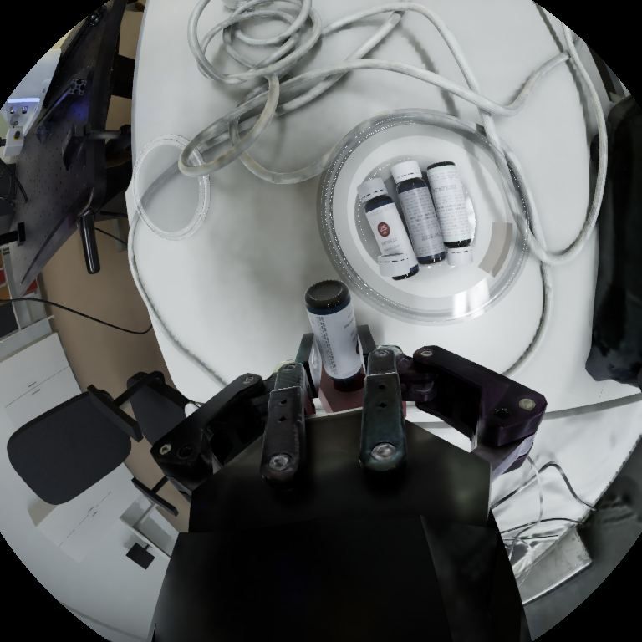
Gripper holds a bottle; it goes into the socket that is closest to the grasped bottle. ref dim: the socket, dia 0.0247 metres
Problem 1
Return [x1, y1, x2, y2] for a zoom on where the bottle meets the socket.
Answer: [210, 220, 420, 430]
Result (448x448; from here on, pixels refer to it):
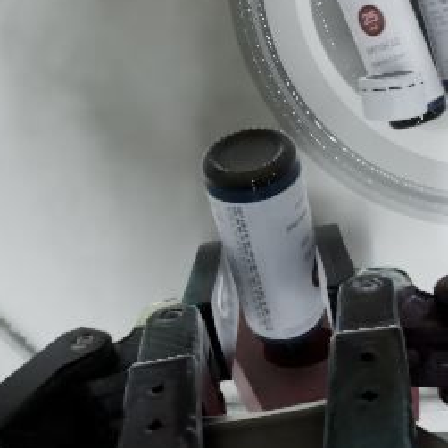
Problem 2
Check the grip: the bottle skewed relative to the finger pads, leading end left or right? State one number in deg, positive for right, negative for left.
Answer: 0
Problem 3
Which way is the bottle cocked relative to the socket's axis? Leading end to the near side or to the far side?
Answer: Far side
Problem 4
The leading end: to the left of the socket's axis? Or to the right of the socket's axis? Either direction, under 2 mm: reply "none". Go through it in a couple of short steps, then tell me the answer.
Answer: Leading end at (290, 335), socket at (300, 345)
Gap along the axis ≈ 4.7 mm
Pushed straight in, it lands at (293, 348)
Its miss has a component of 8.0 px left
Scale that way ≈ 3.11 px/mm
Offset = 8.0 / 3.11 = 2.6 mm
=> Left
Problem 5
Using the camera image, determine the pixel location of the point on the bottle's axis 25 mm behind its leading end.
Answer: (278, 282)
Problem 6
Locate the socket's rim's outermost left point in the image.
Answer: (262, 352)
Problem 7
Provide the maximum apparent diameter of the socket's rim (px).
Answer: 77
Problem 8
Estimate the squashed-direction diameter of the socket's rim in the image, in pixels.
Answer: 40
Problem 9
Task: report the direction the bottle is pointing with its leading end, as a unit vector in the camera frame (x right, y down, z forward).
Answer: [0.21, 0.76, 0.61]
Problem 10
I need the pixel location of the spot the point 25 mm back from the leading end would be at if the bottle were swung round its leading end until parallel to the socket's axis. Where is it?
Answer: (278, 265)
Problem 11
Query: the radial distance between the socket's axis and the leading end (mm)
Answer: 2.6
